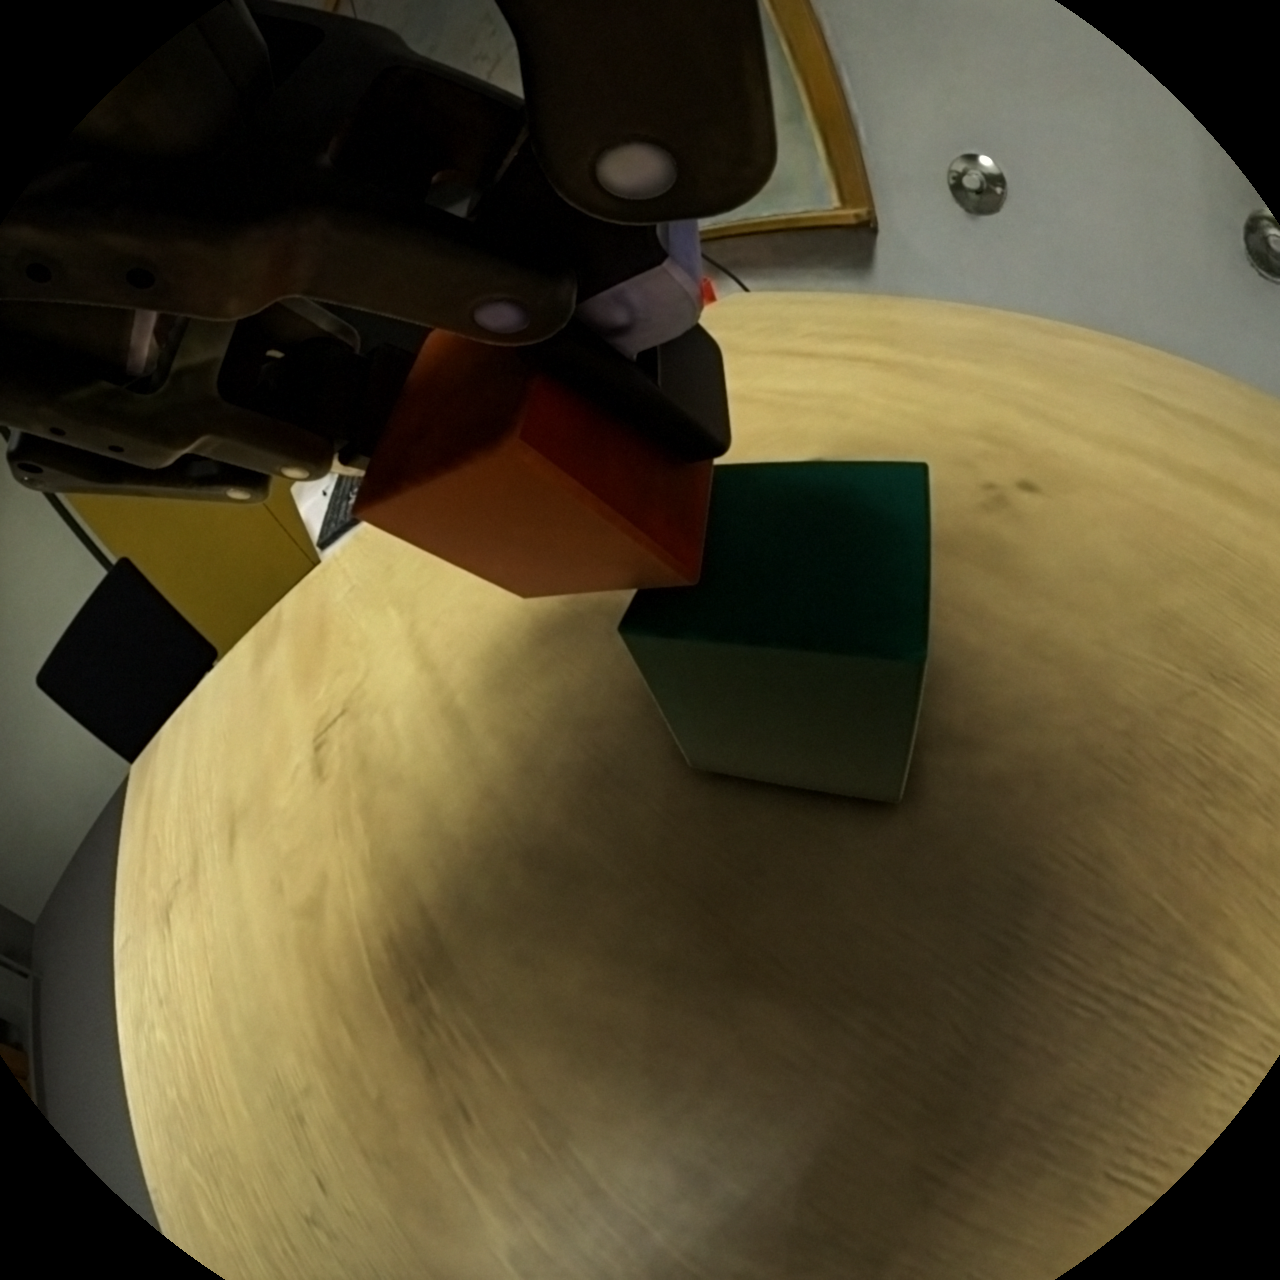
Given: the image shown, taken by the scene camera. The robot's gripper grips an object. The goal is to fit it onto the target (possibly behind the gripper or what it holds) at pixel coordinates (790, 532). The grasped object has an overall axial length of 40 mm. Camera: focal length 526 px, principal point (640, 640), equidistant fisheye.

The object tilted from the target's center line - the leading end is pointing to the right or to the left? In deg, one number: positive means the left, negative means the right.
-17

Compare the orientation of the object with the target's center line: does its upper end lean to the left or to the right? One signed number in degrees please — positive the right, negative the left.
-17

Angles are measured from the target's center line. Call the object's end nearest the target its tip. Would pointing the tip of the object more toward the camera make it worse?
No

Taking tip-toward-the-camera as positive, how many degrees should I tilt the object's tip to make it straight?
18 degrees

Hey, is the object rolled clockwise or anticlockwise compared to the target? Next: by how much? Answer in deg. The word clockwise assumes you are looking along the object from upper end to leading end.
2° anticlockwise

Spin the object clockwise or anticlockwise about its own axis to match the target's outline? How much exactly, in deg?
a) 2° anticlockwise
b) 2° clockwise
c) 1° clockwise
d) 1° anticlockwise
b

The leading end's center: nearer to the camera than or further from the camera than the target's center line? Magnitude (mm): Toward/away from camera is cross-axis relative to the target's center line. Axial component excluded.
11.8 mm further

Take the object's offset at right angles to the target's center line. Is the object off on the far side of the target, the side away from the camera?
Yes
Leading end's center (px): (619, 496)
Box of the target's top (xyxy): [611, 458, 929, 659]
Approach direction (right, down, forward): [0.33, 0.64, 0.69]
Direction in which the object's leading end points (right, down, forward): [0.55, 0.28, 0.78]
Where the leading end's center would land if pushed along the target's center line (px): (639, 540)
